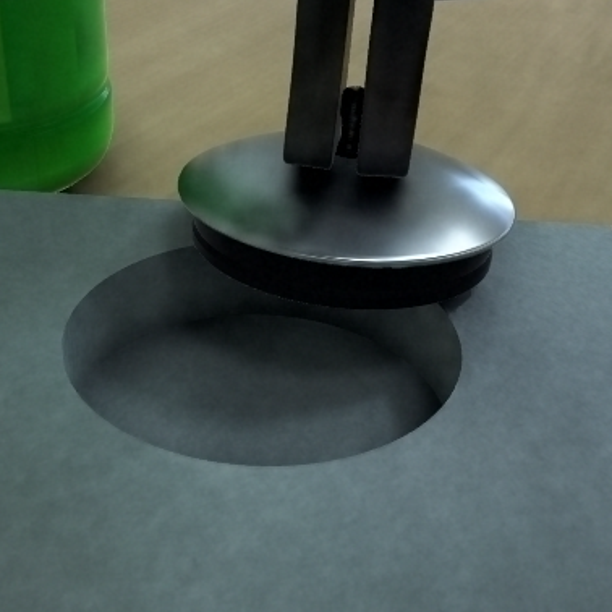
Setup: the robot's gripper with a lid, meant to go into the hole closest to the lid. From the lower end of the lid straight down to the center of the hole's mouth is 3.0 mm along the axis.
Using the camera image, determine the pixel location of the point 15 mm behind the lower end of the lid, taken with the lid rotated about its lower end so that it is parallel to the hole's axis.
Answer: (345, 150)
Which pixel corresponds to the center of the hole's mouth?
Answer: (261, 334)
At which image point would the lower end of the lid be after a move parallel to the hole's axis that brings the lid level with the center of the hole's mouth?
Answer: (338, 256)
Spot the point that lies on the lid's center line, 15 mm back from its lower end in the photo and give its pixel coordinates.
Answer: (349, 148)
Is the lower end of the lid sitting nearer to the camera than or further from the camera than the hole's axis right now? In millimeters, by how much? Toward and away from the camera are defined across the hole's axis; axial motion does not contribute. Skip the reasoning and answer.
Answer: 23.0 mm further
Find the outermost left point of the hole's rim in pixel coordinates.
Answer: (66, 323)
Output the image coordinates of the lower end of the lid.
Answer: (339, 239)
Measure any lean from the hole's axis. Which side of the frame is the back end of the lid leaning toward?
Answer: Right
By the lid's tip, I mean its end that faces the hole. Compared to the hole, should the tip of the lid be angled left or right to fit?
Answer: Right.
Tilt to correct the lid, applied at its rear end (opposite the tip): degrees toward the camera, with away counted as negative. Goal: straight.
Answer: 4°
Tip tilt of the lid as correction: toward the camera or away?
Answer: As correction, the tip should be tilted 4° away from the camera.
